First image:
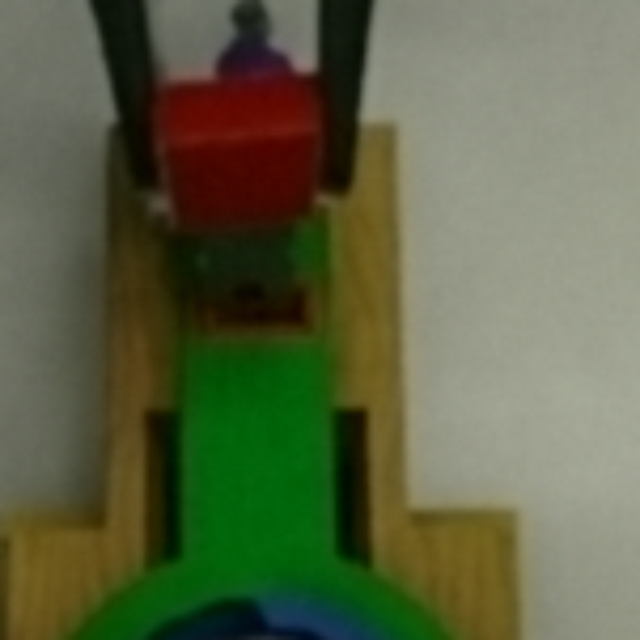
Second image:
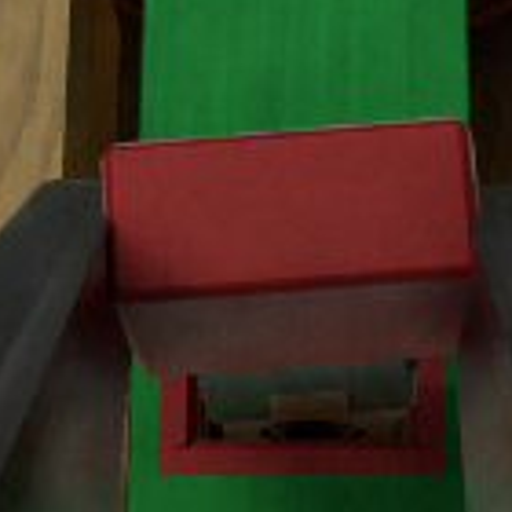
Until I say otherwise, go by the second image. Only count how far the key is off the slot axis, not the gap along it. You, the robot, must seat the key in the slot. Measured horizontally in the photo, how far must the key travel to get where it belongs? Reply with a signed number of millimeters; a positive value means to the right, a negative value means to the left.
-0.9 mm
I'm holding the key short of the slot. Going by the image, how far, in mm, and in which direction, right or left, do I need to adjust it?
0.9 mm, left
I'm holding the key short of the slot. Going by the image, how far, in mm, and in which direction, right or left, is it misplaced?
0.9 mm, right
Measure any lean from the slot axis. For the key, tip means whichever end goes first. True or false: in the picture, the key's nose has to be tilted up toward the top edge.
False
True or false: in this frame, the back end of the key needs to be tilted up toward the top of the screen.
True
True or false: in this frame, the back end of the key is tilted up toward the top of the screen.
False
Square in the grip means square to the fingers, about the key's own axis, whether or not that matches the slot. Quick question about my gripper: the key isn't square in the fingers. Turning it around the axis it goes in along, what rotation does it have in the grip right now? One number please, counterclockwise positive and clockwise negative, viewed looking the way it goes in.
5°
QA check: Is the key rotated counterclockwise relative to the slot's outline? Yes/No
Yes
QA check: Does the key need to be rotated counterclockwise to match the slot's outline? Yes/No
No
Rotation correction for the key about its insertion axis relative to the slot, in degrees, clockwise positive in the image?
+5
